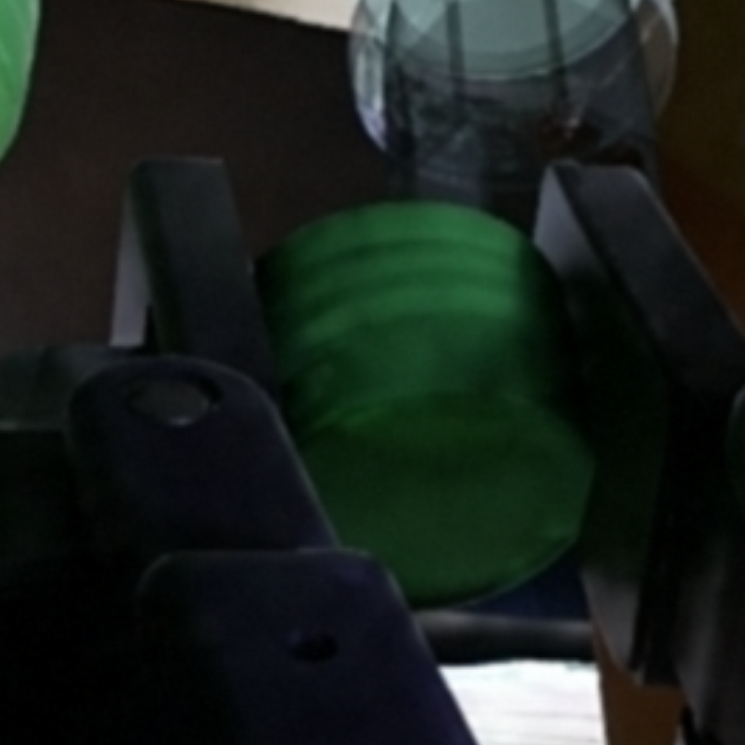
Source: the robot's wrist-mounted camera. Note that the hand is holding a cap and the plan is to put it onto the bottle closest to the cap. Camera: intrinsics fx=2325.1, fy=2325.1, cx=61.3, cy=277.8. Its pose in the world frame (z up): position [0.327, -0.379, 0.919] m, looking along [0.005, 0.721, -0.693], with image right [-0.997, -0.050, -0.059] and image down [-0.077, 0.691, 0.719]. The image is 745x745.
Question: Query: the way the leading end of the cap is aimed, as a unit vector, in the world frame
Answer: [0.09, 0.01, -1.00]
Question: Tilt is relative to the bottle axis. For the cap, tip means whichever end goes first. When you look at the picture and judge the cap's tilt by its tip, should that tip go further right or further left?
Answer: The tip should go further right.
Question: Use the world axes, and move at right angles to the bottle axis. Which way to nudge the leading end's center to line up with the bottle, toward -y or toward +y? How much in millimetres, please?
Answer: -y, 3 mm
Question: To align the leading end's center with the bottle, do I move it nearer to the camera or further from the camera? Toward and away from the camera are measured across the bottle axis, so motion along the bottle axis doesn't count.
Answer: nearer
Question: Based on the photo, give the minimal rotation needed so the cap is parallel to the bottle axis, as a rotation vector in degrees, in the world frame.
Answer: [0, 5, 0]
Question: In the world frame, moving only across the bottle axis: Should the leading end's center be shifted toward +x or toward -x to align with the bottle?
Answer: -x
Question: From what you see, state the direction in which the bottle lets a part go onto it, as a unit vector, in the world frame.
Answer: [0.00, 0.00, -1.00]
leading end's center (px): (387,321)
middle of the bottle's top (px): (527,201)
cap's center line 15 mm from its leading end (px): (416,482)
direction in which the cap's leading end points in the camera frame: [-0.03, -0.72, 0.70]
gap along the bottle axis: 10 mm
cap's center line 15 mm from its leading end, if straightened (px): (396,482)
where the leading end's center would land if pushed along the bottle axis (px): (382,222)
